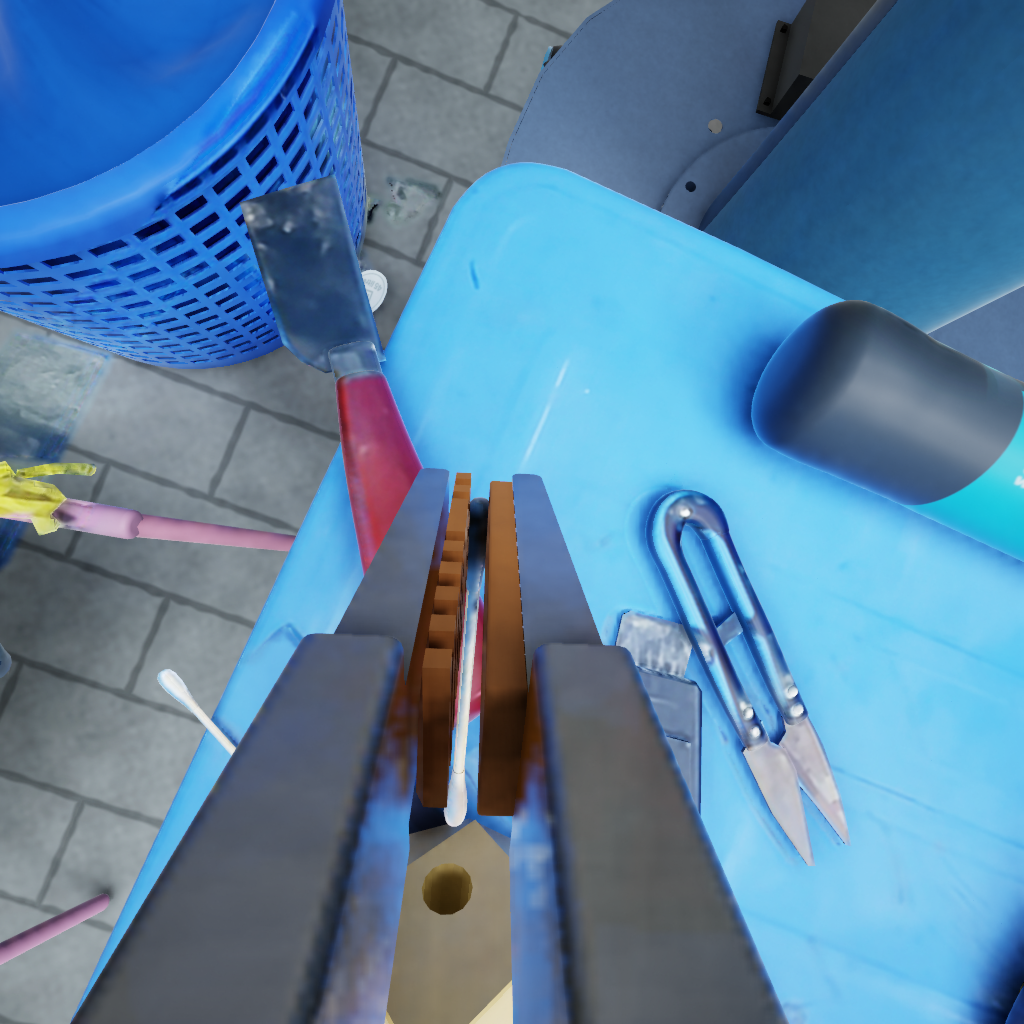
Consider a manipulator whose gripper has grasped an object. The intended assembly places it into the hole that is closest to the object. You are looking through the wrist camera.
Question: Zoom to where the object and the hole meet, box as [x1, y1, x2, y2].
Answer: [250, 650, 600, 1000]
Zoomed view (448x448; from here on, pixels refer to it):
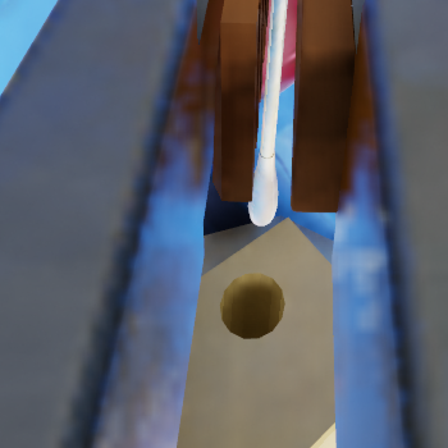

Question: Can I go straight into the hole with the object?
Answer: No. Swing the object's rear end 7 degrees farther from the camera, pivoting on its leading end. Then slide it straight in.

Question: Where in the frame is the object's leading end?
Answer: (261, 218)

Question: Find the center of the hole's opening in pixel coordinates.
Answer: (252, 304)

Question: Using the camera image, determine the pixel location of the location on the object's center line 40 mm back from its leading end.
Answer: (277, 17)

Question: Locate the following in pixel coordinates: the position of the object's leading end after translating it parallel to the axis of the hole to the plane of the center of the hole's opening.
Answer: (254, 294)

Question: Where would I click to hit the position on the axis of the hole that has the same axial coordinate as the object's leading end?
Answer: (259, 228)
